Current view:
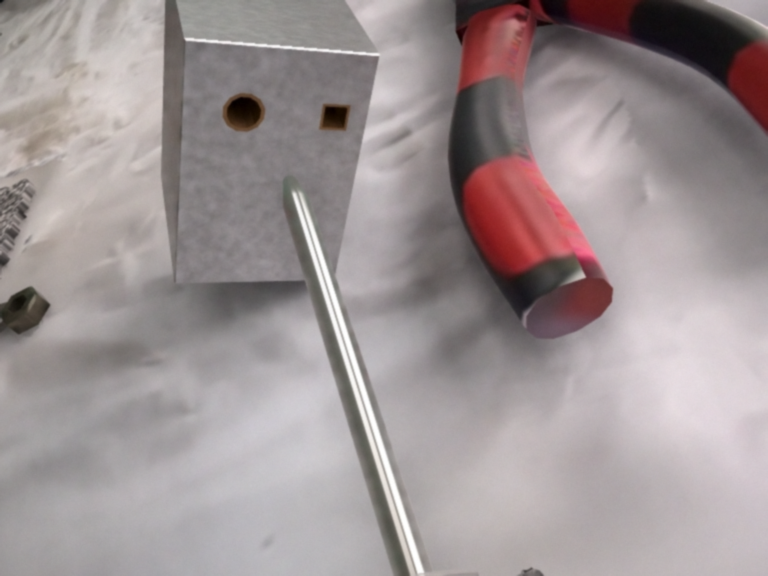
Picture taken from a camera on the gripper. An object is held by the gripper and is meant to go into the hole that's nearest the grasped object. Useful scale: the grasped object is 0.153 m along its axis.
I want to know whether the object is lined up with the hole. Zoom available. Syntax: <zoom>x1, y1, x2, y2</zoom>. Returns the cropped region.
<zoom>100, 10, 400, 310</zoom>
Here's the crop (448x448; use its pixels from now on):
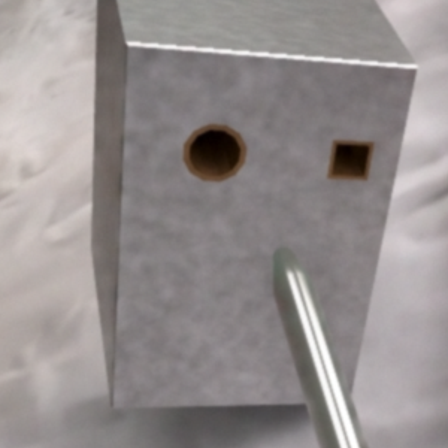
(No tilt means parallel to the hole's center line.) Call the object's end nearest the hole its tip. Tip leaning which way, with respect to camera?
Toward the camera.
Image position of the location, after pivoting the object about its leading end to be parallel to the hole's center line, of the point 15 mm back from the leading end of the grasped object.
(307, 325)
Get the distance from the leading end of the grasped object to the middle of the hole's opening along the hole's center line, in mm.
28.5
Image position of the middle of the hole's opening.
(214, 153)
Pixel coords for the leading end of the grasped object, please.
(282, 254)
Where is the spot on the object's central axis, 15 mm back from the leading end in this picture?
(310, 342)
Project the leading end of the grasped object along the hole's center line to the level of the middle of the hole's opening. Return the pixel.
(244, 144)
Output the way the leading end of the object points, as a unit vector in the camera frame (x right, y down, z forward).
[-0.28, -0.75, 0.59]
